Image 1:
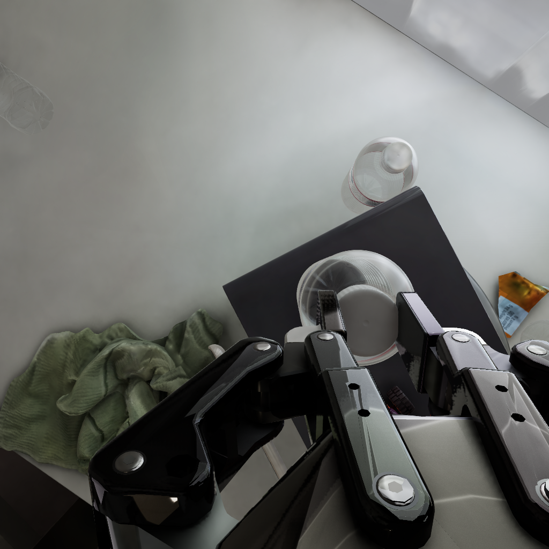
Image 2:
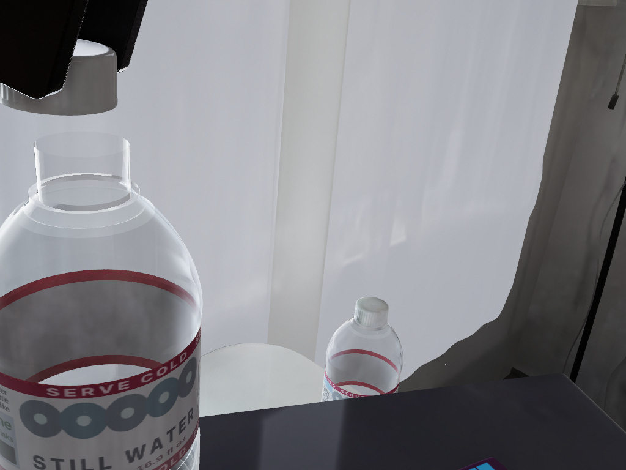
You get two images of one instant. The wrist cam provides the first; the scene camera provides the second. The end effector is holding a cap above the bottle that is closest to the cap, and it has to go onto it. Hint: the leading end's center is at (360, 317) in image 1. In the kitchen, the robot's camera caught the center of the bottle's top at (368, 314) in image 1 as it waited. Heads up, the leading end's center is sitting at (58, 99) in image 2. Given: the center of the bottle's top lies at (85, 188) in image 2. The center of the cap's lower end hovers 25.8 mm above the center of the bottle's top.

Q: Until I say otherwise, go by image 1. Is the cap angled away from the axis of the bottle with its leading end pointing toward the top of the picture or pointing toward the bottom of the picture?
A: up
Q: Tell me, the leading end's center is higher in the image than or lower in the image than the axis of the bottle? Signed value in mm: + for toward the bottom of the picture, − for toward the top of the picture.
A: -1
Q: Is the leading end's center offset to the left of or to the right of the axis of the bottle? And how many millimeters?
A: left, 8 mm
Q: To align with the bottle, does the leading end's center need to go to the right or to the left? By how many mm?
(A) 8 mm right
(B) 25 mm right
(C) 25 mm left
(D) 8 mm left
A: A
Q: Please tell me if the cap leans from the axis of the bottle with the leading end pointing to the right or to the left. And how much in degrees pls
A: 0°
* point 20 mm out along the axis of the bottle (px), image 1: (377, 319)
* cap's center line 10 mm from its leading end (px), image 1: (364, 321)
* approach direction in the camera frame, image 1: [0.04, -0.02, 1.00]
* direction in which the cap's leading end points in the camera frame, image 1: [0.05, -0.06, 1.00]
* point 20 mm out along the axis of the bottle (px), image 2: (81, 116)
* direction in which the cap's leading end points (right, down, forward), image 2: [-0.14, 0.90, 0.42]
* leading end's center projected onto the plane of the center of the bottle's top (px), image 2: (65, 197)
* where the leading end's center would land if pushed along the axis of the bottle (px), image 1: (351, 311)
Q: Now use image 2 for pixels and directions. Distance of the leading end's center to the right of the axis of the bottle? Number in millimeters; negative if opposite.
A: -5
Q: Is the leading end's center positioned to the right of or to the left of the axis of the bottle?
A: left
